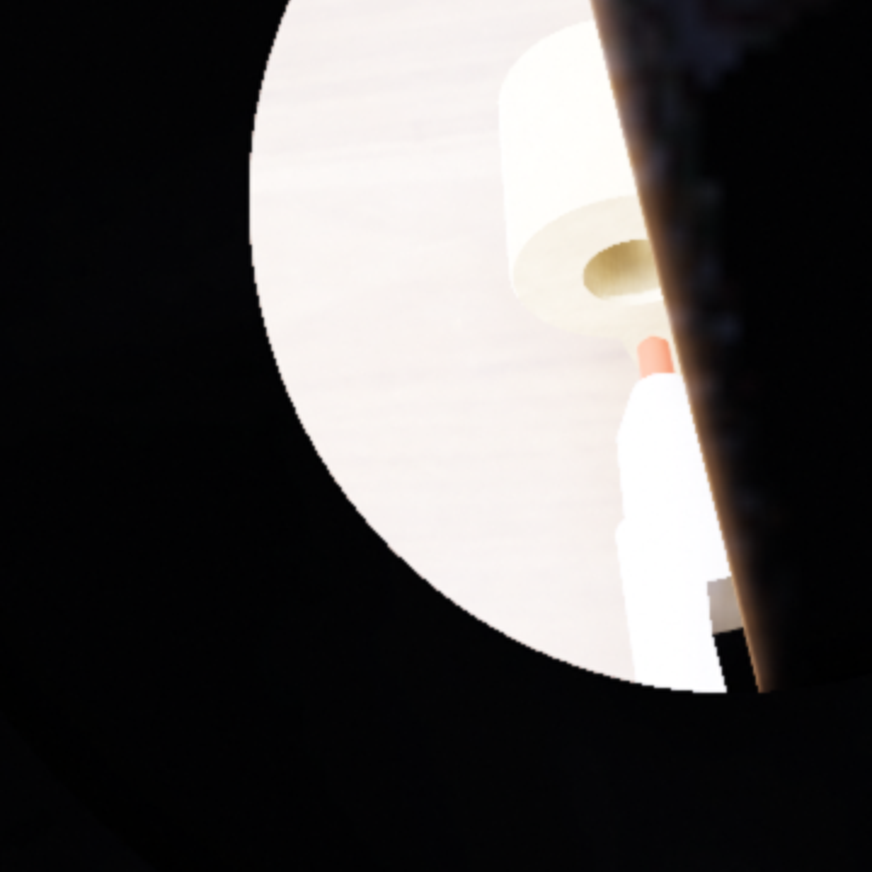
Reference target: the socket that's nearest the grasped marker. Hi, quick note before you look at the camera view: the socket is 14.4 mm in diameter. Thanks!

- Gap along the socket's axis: 3 mm
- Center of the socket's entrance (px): [639, 273]
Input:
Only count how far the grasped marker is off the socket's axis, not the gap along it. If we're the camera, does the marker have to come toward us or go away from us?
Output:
toward us
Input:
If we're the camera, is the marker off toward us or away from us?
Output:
away from us
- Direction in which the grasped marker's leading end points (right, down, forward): [-0.17, -0.86, 0.47]
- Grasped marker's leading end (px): [650, 333]
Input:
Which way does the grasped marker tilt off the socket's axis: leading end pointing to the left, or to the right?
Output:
Left
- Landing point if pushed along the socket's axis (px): [647, 312]
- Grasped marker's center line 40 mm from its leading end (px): [702, 627]
